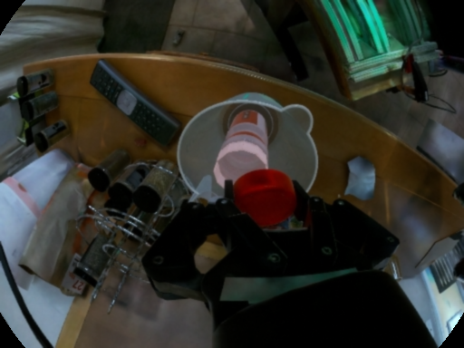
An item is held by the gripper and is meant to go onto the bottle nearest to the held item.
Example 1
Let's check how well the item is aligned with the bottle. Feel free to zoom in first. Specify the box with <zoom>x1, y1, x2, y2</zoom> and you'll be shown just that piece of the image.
<zoom>190, 120, 330, 260</zoom>
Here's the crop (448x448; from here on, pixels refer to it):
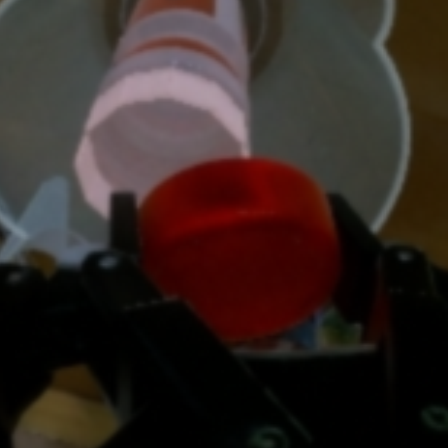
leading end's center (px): (232, 231)
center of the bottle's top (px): (162, 173)
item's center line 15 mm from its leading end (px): (237, 274)
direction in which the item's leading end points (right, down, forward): [0.01, -0.68, 0.73]
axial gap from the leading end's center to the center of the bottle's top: 7 mm
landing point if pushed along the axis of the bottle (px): (232, 215)
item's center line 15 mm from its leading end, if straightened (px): (232, 268)
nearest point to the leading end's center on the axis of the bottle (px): (160, 187)

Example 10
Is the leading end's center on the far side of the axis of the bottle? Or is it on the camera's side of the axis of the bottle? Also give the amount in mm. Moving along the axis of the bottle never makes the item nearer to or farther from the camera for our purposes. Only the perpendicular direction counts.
far side, 13 mm

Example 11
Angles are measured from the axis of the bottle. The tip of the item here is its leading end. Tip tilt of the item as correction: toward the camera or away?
As correction, the tip should be tilted 8.8° away from the camera.

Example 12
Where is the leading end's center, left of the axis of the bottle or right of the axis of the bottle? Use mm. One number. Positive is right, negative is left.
+20

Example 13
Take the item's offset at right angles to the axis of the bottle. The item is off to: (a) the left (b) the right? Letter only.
b
